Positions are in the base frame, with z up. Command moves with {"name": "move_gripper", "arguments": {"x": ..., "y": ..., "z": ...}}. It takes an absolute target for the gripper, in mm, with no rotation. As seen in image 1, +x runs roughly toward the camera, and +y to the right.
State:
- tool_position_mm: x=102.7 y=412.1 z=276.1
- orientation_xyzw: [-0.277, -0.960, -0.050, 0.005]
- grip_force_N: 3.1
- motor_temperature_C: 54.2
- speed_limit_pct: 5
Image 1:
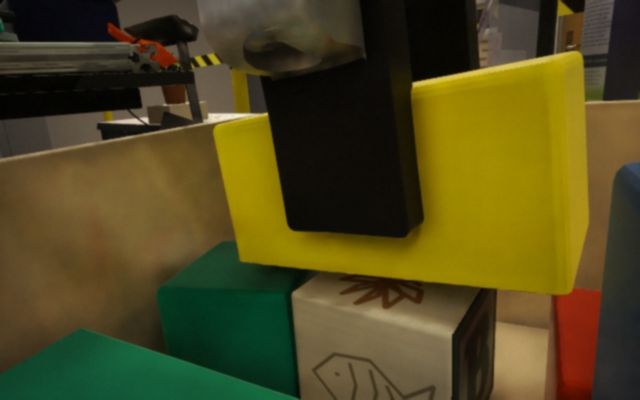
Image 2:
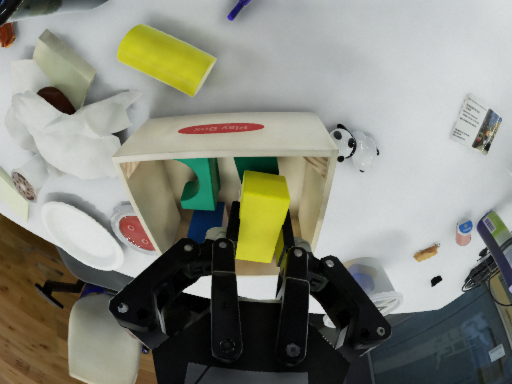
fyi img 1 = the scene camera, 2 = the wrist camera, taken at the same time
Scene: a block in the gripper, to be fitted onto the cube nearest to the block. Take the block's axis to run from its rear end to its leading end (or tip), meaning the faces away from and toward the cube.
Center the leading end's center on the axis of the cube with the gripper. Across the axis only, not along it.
{"name": "move_gripper", "arguments": {"x": 102.8, "y": 411.7, "z": 276.1}}

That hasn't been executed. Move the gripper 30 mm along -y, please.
{"name": "move_gripper", "arguments": {"x": 102.7, "y": 382.1, "z": 276.1}}
